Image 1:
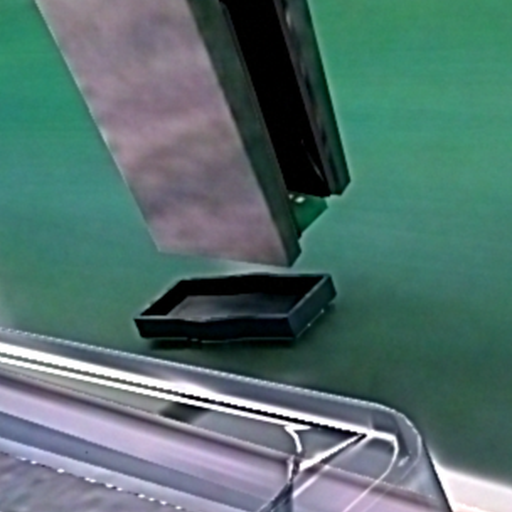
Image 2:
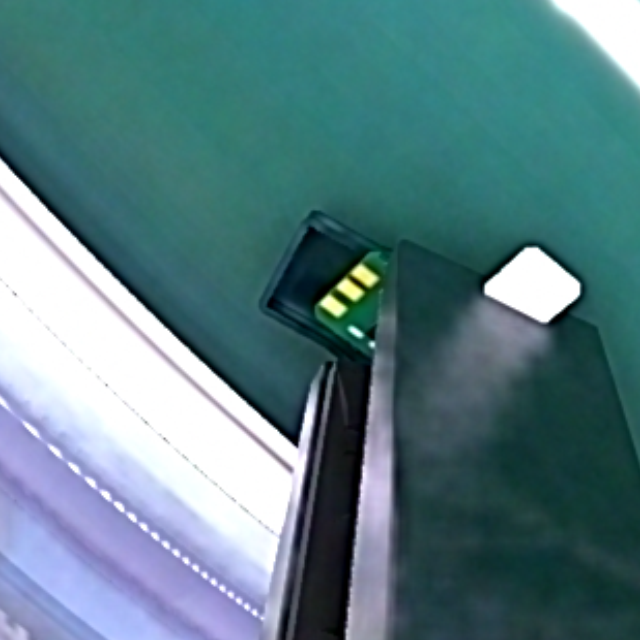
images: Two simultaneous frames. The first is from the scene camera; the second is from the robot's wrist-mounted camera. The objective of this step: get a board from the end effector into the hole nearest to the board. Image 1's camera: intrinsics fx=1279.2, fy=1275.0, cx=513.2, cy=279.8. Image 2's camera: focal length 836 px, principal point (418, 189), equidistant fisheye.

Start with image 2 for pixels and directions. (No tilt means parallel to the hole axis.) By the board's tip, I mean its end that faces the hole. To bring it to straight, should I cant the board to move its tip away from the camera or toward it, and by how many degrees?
Tip away from the camera, 14°

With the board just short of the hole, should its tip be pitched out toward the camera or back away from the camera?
Back away from the camera

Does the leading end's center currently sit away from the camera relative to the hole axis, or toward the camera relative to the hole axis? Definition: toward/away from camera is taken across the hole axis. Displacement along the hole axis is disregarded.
Toward
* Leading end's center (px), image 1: (247, 209)
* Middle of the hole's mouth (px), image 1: (231, 296)
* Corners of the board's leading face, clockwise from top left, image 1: (167, 213), (209, 176), (331, 205), (290, 245)
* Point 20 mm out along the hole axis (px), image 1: (193, 191)
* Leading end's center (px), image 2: (441, 352)
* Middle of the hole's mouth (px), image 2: (390, 324)
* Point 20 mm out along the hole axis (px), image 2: (372, 392)
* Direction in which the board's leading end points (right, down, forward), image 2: [0.09, -0.45, 0.89]
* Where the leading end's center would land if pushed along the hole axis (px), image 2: (445, 308)
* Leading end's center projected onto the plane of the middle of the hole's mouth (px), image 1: (272, 280)
